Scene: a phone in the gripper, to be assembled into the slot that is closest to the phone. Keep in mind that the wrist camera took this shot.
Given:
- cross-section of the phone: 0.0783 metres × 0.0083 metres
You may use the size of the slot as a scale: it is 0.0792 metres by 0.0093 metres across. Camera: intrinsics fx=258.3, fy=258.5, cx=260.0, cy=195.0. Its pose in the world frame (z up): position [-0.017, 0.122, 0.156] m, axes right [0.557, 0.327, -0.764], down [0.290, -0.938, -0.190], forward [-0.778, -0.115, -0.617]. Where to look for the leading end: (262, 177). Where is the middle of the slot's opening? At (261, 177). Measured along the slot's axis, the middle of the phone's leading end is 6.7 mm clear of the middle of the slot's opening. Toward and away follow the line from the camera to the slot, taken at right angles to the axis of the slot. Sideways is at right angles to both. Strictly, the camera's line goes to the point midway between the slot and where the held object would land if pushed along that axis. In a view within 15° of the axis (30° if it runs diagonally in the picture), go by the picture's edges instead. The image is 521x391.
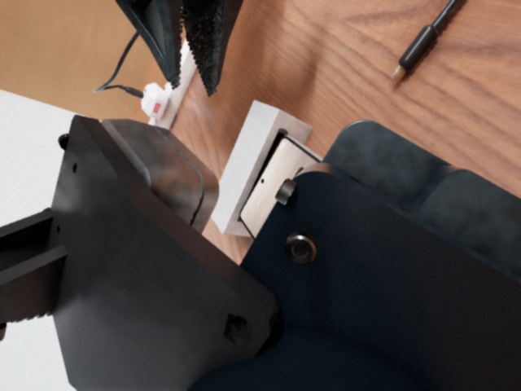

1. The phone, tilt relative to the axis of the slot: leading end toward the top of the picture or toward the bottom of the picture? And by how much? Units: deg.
Up, 5.8°
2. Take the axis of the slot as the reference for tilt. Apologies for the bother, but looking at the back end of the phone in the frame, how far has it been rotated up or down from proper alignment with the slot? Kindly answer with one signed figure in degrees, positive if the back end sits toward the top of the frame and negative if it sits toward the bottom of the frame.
-5.8°
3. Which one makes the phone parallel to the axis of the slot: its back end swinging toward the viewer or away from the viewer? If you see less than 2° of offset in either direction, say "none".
Toward
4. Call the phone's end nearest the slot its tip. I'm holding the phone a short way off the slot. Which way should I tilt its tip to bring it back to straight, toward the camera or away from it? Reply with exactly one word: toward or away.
away
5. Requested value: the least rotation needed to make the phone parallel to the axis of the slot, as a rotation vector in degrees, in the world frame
[0, -2, 7]
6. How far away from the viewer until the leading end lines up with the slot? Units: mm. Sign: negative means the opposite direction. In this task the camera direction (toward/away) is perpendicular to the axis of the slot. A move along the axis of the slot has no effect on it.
5.0
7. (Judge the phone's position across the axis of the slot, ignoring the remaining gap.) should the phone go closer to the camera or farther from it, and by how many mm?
farther from the camera, 5.0 mm
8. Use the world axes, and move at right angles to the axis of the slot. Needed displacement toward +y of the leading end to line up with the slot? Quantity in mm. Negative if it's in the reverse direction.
-1.9
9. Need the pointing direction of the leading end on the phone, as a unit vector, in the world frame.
[-0.96, 0.29, 0.04]
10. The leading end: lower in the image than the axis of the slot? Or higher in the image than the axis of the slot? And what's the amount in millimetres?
Higher, 0.5 mm
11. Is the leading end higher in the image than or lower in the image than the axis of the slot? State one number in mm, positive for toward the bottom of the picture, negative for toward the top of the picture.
-0.5
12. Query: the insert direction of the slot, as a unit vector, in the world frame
[-0.98, 0.18, 0.00]
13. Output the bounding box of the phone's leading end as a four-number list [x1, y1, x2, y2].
[238, 135, 289, 214]
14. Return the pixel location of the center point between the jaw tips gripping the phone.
(333, 253)
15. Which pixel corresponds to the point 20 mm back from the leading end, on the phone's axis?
(275, 191)
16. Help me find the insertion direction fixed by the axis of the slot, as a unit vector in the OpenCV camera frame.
[-0.49, -0.45, 0.75]
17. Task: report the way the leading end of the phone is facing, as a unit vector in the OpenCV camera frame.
[-0.47, -0.56, 0.69]
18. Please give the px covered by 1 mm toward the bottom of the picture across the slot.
1.2
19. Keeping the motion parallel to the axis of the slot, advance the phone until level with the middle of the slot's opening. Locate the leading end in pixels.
(258, 174)
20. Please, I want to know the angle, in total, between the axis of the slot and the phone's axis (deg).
7.1°
